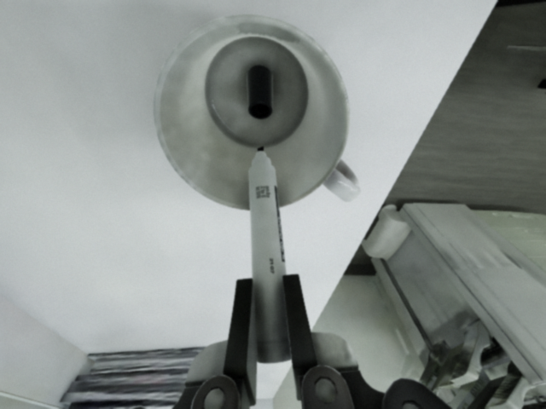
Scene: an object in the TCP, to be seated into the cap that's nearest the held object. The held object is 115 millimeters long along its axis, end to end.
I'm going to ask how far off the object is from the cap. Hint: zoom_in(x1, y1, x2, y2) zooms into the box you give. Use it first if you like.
zoom_in(180, 90, 330, 240)
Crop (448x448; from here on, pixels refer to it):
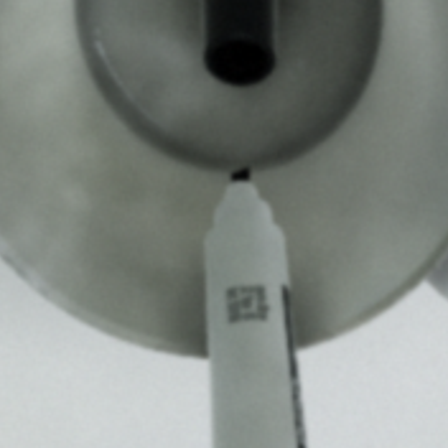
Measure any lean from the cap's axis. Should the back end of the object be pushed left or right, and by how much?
Left, 3°
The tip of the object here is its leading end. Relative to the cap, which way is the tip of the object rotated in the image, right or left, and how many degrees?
Left, 3 degrees
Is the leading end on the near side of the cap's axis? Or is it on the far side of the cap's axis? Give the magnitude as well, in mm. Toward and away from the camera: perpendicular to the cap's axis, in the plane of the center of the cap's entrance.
far side, 3.9 mm
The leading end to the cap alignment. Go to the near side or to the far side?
near side
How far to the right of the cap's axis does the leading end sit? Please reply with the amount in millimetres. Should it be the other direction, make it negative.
0.3
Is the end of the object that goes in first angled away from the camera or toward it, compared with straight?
away
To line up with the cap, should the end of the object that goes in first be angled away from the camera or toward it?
toward
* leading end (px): [241, 171]
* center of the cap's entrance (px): [240, 61]
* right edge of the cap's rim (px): [268, 62]
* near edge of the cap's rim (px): [239, 38]
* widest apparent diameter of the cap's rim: 57 px
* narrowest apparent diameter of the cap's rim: 42 px
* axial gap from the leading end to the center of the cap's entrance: 27.1 mm
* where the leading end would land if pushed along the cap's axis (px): [241, 73]
